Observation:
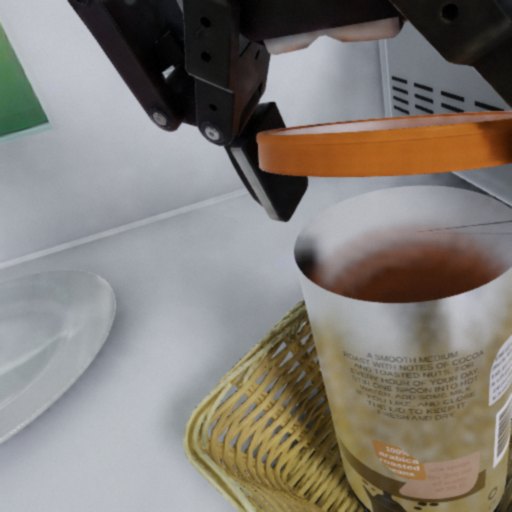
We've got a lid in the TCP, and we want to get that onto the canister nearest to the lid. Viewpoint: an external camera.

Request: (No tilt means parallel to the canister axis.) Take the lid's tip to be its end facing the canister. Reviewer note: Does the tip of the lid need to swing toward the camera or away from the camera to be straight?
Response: The tip needs to swing 15° away from the camera.
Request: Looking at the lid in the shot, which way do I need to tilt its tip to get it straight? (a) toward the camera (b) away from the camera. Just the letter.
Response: b
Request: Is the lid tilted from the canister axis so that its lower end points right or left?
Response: Left
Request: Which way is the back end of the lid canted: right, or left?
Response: It's canted right.
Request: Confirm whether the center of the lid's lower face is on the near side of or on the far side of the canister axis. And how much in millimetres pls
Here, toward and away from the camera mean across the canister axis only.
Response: Near side, 3.1 mm
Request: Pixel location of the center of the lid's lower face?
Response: [386, 156]
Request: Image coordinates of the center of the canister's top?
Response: [400, 233]
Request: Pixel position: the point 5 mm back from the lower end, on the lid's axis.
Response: [387, 139]
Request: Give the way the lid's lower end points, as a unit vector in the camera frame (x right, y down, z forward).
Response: [0.08, 0.95, 0.31]
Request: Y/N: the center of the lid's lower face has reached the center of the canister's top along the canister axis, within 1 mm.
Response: No
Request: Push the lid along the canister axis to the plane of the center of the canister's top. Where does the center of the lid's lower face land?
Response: [394, 239]
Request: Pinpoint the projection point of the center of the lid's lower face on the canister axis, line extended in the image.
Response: [393, 151]
